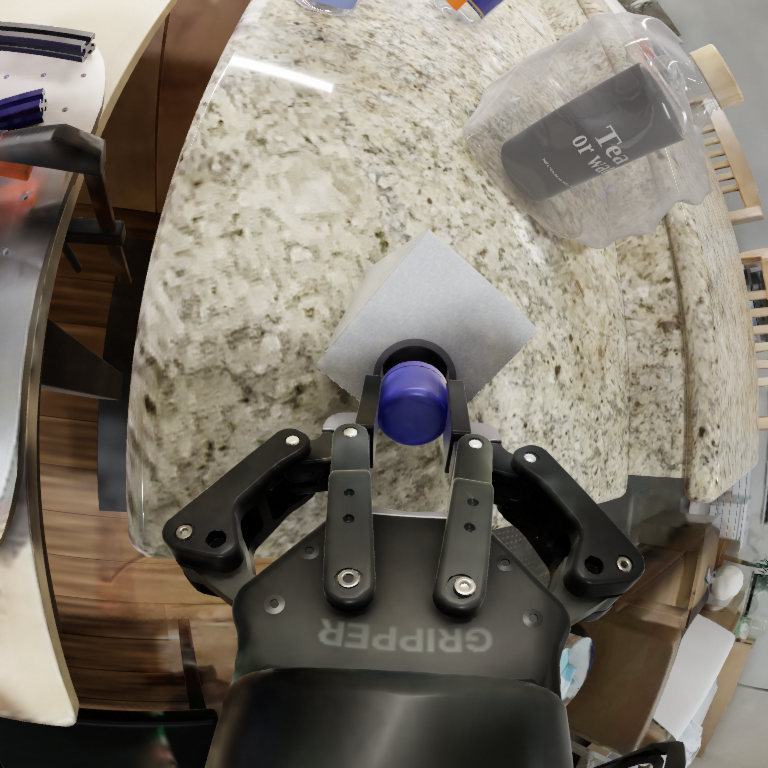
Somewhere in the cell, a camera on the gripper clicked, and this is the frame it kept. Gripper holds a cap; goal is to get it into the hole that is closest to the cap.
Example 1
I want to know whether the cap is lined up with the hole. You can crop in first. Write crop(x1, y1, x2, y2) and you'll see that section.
crop(330, 300, 480, 450)
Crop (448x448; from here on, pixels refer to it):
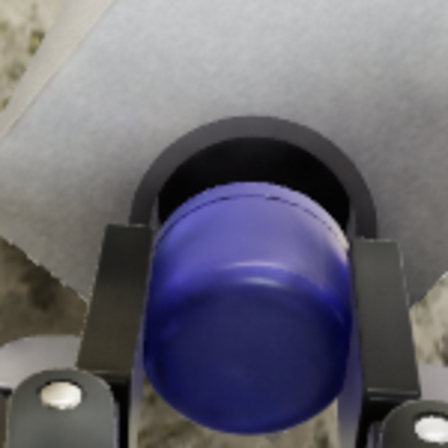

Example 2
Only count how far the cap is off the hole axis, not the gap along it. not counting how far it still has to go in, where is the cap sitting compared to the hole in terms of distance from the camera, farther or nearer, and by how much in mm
farther, 3.3 mm

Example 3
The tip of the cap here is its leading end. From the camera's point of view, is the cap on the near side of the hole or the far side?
The far side.

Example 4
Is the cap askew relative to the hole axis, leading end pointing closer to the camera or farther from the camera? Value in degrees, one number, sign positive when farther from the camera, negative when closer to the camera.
-10

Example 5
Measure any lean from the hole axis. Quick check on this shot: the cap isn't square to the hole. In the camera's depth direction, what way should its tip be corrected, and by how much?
Away from the camera, 10°

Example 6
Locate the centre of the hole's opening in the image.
(253, 236)

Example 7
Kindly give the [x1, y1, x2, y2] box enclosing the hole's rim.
[150, 137, 356, 329]

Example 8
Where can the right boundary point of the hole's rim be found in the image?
(356, 238)

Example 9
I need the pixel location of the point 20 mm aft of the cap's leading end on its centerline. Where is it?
(248, 348)

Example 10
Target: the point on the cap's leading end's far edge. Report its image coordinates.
(248, 351)

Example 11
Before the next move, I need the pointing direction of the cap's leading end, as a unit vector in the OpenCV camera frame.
[0.08, -0.52, 0.85]

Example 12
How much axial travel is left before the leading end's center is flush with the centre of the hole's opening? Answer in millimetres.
5.9 mm

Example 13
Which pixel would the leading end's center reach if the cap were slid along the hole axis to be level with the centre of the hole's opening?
(251, 255)

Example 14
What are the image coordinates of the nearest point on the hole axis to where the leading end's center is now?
(252, 250)
